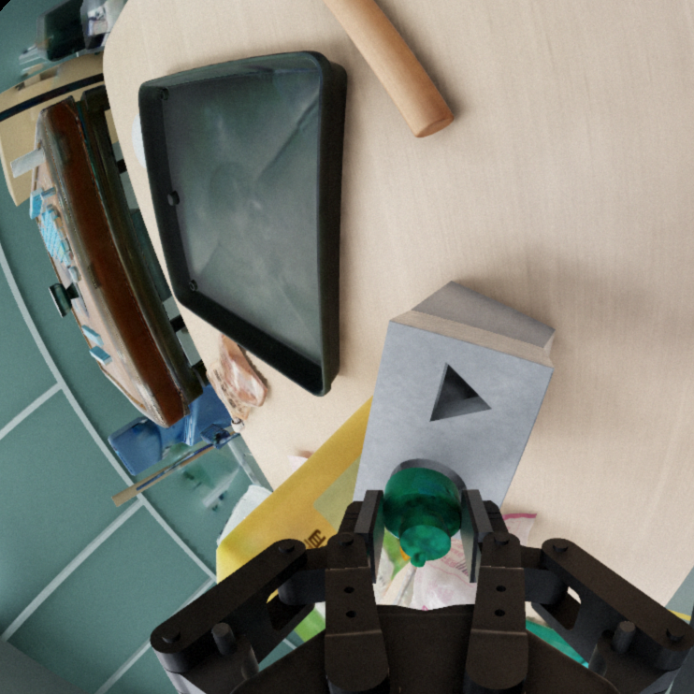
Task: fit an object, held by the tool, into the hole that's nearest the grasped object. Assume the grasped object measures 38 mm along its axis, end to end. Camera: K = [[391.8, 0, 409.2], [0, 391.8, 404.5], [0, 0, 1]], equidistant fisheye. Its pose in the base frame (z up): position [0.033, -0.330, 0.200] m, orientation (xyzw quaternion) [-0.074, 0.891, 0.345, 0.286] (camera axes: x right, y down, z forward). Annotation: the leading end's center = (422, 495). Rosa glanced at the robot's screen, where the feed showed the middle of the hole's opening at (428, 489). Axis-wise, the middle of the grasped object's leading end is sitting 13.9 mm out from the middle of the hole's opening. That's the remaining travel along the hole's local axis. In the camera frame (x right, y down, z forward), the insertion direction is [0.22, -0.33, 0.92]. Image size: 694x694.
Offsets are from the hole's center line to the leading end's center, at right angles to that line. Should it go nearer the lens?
No

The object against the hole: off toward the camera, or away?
toward the camera

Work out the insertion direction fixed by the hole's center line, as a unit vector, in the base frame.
[0.35, 0.37, -0.86]

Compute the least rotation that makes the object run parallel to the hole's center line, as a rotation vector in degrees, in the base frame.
[-4, 12, 3]

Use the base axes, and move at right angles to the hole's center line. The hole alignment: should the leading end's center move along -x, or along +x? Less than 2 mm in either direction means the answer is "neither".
neither

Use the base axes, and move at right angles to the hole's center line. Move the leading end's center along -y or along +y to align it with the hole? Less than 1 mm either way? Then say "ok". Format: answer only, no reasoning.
+y

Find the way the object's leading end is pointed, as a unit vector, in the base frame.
[0.54, 0.39, -0.74]

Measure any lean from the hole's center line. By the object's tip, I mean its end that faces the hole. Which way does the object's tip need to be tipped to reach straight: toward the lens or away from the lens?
Toward the lens, by 5.5°.

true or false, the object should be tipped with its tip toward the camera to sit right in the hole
true

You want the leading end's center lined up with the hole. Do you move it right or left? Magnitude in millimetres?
Right, 1.8 mm

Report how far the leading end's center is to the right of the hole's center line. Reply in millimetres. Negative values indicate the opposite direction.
-1.8

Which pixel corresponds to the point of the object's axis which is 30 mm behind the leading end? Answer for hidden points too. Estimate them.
(424, 534)

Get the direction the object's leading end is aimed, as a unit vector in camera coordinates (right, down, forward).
[-0.01, -0.31, 0.95]

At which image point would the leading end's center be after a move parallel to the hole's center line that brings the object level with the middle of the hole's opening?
(427, 480)
